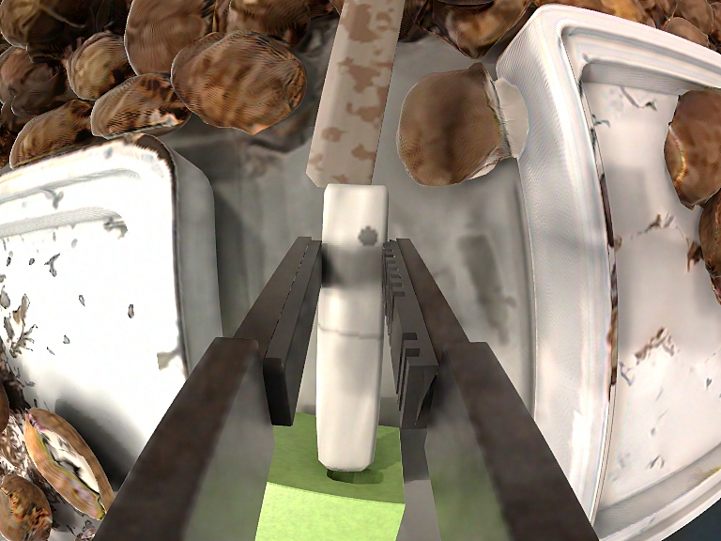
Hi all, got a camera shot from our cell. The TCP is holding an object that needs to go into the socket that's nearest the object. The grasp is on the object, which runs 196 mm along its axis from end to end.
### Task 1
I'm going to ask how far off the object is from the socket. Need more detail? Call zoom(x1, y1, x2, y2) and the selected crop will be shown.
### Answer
zoom(210, 230, 500, 520)
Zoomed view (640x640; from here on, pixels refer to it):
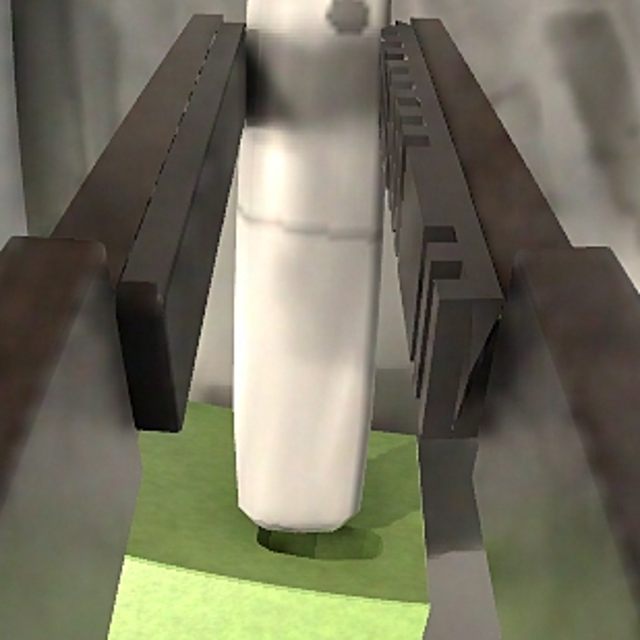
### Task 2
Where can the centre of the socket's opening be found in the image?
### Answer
(320, 540)
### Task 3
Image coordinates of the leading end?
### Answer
(298, 523)
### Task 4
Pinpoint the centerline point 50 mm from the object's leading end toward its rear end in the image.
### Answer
(311, 266)
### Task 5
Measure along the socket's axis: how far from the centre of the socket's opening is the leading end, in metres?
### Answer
0.0014 m
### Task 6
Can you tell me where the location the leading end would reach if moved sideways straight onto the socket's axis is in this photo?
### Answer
(321, 533)
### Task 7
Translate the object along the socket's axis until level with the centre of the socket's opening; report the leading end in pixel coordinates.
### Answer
(297, 530)
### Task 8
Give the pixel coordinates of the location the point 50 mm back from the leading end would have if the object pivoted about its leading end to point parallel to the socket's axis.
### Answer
(340, 240)
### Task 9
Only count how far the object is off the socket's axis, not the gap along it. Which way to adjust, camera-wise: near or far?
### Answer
Near.
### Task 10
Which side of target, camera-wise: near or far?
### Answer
Far.
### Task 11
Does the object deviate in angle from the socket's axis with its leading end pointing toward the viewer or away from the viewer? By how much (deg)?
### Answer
away, 13 degrees
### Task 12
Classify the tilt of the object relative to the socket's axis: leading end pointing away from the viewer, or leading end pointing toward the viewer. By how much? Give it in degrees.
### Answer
away, 13 degrees
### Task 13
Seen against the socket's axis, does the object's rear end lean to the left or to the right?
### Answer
left
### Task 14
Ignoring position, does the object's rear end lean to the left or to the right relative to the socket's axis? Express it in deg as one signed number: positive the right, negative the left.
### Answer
-4
